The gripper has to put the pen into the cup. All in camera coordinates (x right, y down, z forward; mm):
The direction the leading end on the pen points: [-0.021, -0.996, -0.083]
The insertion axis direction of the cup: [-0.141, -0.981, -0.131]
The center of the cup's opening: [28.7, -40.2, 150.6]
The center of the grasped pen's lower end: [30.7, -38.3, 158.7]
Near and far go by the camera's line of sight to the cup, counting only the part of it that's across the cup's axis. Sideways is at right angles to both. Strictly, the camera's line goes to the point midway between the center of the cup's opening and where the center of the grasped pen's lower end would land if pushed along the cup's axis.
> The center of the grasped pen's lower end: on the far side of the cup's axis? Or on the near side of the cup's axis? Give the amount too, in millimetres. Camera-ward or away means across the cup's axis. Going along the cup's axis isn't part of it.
Far side, 8.0 mm
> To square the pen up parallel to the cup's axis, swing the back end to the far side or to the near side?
Far side
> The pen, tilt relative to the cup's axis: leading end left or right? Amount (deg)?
Right, 6 degrees
